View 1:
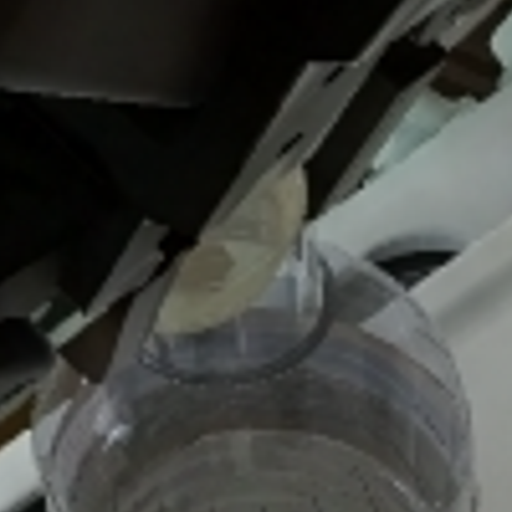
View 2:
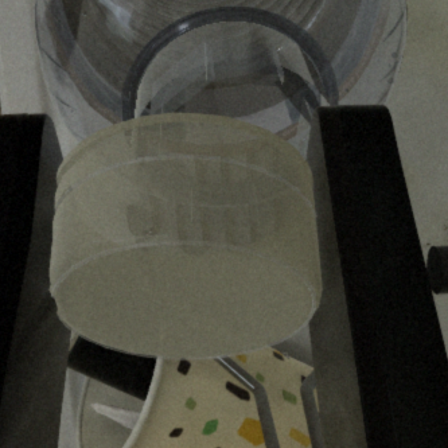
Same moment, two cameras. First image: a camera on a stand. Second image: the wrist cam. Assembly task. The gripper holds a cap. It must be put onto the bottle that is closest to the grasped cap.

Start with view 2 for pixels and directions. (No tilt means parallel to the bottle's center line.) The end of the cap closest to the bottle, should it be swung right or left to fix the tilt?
It should be swung left.
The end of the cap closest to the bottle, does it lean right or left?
It leans right.
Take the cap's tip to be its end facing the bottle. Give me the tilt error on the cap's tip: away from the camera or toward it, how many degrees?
Toward the camera, 23°
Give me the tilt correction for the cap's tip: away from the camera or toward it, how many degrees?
Away from the camera, 23°
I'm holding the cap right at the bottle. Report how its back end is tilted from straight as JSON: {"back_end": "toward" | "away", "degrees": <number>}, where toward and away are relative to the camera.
{"back_end": "away", "degrees": 23}
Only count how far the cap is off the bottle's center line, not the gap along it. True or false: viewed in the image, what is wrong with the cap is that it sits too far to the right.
False
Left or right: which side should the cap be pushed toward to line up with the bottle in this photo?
right
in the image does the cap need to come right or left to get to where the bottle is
right
